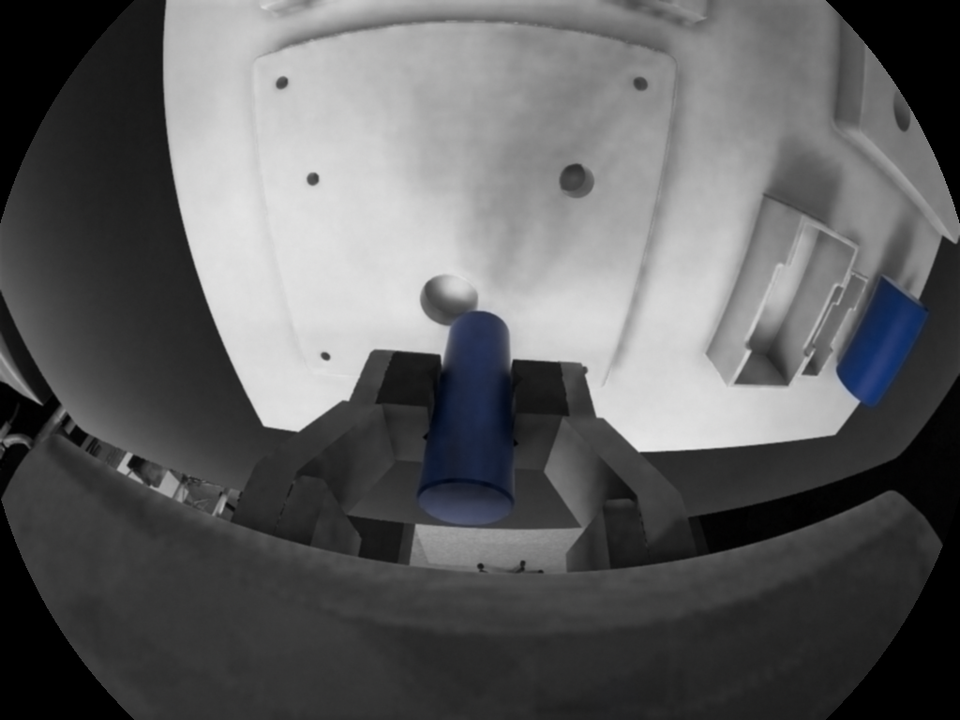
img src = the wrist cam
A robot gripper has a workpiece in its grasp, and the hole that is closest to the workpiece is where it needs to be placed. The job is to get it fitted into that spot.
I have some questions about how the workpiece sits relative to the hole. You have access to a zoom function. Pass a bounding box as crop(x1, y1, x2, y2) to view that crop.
crop(300, 250, 630, 580)
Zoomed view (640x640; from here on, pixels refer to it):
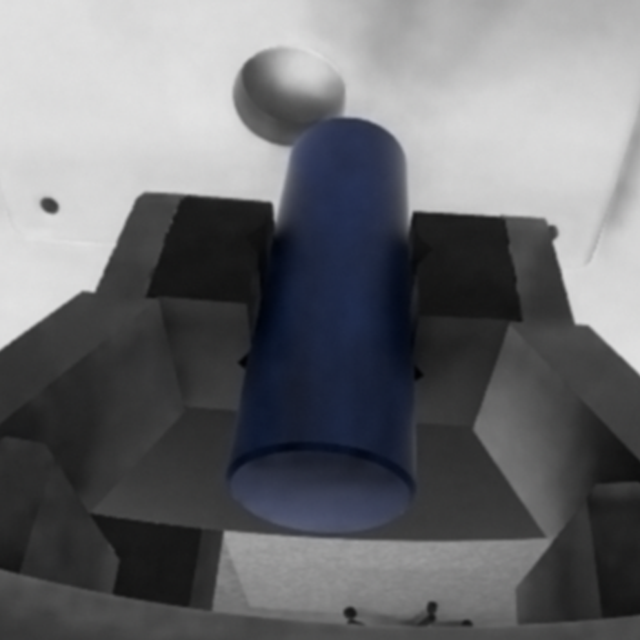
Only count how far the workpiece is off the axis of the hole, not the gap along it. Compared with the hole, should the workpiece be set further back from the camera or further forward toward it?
Further forward
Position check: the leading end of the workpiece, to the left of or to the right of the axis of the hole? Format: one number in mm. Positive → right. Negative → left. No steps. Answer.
9.7
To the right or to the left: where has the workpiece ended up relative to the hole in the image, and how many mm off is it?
To the right, 9.7 mm
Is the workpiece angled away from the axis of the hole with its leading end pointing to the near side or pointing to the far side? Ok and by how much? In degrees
0°
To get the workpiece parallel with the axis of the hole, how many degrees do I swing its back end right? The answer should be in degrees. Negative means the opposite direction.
1
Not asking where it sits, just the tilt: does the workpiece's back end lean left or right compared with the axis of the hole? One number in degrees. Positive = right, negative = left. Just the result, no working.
-1
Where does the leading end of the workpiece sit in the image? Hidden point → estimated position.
(347, 166)
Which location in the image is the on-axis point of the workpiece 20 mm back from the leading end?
(339, 266)
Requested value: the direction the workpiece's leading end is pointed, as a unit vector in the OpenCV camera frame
[0.05, -0.62, 0.78]
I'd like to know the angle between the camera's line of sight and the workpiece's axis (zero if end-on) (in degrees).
34
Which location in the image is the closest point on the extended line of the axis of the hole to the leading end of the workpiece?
(279, 143)
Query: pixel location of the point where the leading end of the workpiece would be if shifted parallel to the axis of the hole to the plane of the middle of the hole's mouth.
(351, 119)
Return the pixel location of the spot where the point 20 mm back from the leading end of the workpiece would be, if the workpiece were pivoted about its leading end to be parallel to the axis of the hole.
(341, 266)
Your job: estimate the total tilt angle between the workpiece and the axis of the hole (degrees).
1
